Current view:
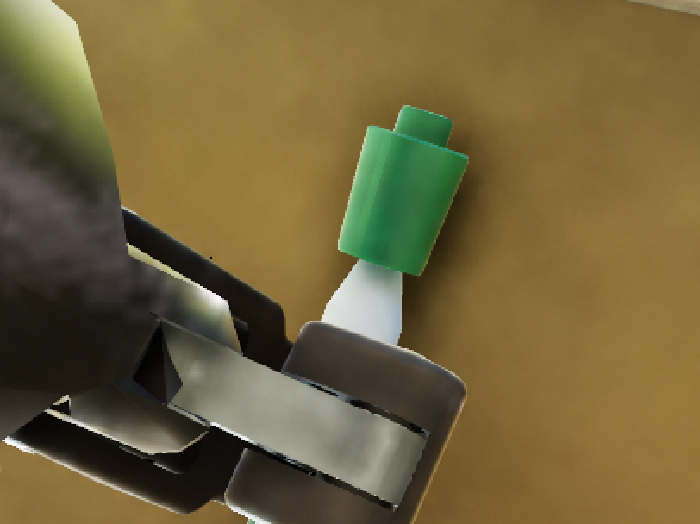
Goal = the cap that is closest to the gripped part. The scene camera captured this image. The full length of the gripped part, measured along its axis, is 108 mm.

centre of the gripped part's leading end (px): [381, 265]
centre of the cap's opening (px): [378, 262]
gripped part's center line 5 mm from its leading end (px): [372, 291]
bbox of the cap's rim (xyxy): [341, 249, 416, 275]
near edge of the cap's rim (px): [378, 264]
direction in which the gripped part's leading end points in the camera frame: [0.30, -0.94, -0.16]

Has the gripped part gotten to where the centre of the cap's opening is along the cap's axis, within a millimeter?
yes
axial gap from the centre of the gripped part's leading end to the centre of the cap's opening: 0.3 mm
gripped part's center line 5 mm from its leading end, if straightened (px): [372, 291]
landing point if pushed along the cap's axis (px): [381, 263]
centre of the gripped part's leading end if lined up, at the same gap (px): [378, 264]

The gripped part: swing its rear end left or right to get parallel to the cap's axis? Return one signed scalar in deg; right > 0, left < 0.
-0.5

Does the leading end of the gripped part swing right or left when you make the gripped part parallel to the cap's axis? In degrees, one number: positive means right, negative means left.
0.5

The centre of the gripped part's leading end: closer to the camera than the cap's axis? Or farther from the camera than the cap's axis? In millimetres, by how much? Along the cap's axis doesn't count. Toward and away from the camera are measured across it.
Unclear from this view: somewhere between 4.0 mm closer and 22.0 mm farther. A closer look or another angle would help.

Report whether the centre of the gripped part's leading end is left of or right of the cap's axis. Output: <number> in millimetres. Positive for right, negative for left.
0.5
